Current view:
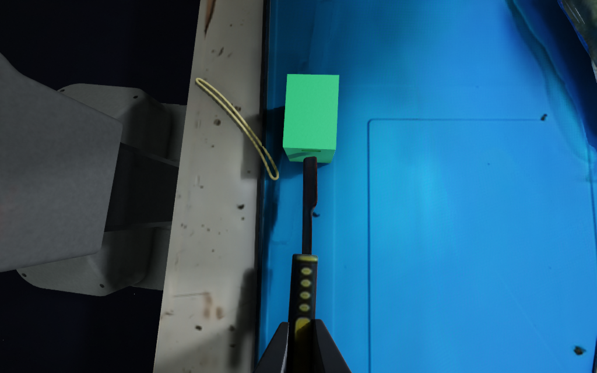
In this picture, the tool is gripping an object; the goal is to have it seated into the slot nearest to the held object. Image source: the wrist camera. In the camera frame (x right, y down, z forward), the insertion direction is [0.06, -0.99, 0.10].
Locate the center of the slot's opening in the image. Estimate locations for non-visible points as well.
(310, 150)
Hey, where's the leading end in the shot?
(310, 156)
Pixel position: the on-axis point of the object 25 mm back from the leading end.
(307, 209)
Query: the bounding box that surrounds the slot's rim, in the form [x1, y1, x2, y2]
[300, 149, 320, 151]
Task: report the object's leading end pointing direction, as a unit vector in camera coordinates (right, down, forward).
[0.06, -0.97, 0.22]
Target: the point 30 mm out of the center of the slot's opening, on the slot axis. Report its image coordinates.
(307, 216)
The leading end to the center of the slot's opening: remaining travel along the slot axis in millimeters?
2 mm
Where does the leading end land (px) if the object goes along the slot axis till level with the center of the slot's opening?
(310, 151)
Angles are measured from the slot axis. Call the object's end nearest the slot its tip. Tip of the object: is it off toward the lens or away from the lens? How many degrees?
Away from the lens, 7°
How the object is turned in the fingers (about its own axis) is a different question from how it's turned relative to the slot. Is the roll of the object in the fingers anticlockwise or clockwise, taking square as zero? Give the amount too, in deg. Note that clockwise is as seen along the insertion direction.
Unclear from this view: probably between 10° clockwise and 20° anticlockwise. A closer look or another angle would help.
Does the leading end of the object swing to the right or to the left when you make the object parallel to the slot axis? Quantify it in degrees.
0°
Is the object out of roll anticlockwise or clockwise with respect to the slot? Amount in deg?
Can't tell exactly from this view: probably between 20° clockwise and 10° anticlockwise. I'd look again from closer, or from another side.
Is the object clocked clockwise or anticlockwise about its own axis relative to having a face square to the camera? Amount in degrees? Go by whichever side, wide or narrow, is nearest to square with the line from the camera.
Can't tell exactly from this view: probably between 13° clockwise and 17° anticlockwise. I'd look again from closer, or from another side.
